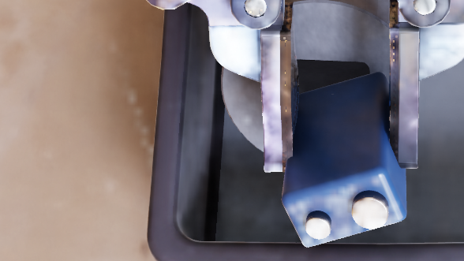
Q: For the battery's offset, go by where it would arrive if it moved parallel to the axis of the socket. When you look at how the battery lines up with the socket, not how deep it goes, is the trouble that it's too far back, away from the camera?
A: Yes

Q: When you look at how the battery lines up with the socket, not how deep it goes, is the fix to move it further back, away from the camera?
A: No

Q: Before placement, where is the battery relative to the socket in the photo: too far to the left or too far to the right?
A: It's too far to the right.

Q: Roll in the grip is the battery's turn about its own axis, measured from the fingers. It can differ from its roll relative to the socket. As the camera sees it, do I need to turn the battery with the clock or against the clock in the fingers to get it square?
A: with

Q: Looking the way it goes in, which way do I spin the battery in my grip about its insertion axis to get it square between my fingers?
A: Clockwise

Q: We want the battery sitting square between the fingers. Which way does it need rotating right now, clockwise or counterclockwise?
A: It needs rotating clockwise, by 18.2°.

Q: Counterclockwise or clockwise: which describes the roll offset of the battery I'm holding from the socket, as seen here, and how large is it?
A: Counterclockwise, 19.9°.
